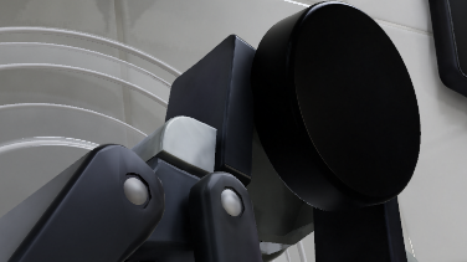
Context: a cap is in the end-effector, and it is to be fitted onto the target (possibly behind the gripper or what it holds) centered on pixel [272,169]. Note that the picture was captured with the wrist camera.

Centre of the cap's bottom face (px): [322, 110]
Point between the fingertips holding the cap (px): [285, 109]
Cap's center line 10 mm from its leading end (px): [356, 99]
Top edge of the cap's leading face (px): [286, 17]
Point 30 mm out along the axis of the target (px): [352, 129]
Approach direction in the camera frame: [-0.66, 0.44, 0.61]
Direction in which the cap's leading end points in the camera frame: [-0.73, 0.31, 0.61]
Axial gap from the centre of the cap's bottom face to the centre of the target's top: 31 mm
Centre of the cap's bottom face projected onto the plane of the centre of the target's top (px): [242, 154]
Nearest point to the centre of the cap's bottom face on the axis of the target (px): [354, 128]
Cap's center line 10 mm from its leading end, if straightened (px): [353, 93]
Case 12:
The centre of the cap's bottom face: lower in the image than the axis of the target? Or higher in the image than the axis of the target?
Higher
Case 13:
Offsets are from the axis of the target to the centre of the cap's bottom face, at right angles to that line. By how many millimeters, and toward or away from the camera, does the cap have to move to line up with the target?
7 mm away from the camera.
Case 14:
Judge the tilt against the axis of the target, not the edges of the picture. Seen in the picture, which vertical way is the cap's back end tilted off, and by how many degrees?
Down, 8.3°
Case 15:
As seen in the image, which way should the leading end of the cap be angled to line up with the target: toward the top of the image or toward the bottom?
bottom
